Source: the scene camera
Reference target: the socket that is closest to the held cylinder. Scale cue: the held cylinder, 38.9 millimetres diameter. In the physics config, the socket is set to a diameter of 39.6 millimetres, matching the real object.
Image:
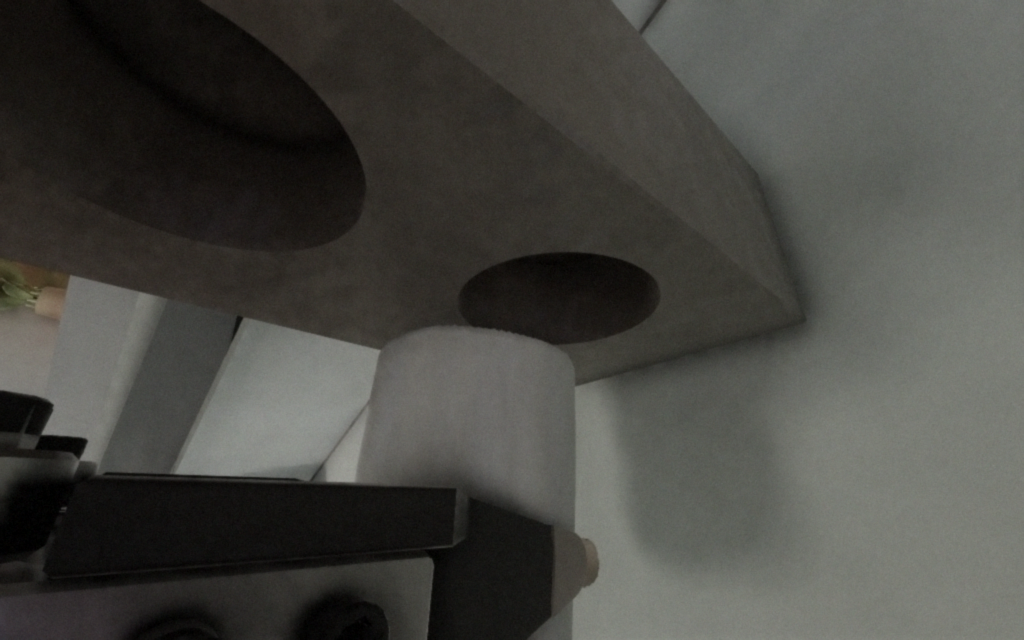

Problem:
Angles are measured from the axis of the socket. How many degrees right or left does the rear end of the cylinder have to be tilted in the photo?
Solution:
3° right.
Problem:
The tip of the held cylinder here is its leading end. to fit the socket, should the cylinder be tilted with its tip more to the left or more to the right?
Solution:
left
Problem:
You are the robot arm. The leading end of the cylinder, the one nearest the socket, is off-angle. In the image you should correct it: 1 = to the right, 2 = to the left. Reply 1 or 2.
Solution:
2
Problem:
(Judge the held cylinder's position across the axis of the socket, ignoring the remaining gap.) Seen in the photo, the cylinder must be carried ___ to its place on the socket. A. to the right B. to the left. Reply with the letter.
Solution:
A
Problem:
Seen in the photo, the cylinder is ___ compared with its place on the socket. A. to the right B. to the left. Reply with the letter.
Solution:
B
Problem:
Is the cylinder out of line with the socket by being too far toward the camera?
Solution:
No
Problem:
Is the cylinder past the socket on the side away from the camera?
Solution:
Yes
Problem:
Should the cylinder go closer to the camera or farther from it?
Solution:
Closer
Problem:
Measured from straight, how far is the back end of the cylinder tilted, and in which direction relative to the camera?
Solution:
2°, away from the camera
